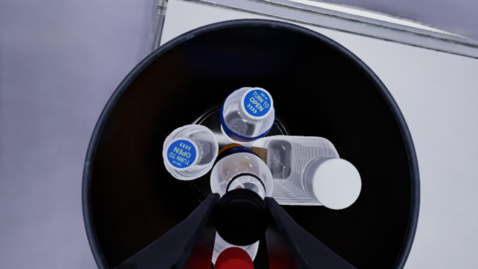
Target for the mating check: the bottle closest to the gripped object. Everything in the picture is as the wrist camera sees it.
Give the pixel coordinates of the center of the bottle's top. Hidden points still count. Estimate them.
(247, 198)
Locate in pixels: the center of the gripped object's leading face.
(241, 211)
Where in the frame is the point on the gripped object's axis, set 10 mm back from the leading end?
(241, 221)
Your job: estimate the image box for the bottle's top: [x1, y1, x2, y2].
[229, 180, 265, 216]
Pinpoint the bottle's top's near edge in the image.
(242, 180)
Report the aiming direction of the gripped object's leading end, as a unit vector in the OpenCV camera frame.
[0.02, -0.17, 0.99]
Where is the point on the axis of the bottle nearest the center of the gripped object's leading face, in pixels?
(250, 206)
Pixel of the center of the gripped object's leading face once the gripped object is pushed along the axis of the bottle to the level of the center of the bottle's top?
(239, 202)
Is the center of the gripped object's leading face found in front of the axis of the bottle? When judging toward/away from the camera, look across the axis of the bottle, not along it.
no
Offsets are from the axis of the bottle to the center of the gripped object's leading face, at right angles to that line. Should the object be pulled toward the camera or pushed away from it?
pulled
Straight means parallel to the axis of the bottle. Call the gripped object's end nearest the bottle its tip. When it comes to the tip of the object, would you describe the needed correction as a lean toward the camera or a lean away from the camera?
Away
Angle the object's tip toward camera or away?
away
